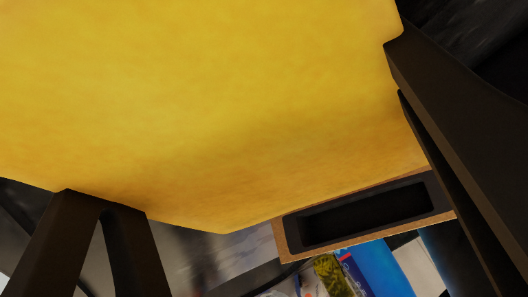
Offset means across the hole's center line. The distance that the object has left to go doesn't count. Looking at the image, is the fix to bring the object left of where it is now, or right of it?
The fix is to bring it left.
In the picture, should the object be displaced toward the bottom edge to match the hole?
Yes
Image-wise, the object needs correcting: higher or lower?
Lower
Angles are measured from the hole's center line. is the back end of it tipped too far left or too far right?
left
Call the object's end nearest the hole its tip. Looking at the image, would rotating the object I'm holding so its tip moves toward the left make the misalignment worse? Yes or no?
No
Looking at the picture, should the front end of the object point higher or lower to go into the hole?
higher
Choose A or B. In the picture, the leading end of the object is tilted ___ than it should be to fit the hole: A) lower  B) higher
A
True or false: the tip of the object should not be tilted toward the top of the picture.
False
